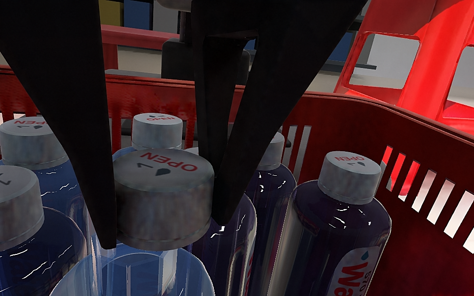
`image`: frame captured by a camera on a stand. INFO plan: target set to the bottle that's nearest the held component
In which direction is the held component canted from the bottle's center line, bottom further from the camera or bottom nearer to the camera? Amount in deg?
1 degree nearer
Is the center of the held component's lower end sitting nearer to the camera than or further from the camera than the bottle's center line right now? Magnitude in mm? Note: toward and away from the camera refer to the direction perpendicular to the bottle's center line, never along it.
2 mm further
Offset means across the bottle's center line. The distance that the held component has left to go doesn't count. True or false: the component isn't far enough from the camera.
False
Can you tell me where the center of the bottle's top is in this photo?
(135, 236)
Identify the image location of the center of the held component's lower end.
(161, 218)
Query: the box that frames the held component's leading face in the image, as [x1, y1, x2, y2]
[109, 193, 210, 252]
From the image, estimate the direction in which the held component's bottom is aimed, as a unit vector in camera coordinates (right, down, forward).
[-0.12, 0.93, 0.36]
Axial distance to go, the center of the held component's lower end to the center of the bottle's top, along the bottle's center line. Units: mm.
5 mm
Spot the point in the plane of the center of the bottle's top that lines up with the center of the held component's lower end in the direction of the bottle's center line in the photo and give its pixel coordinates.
(161, 230)
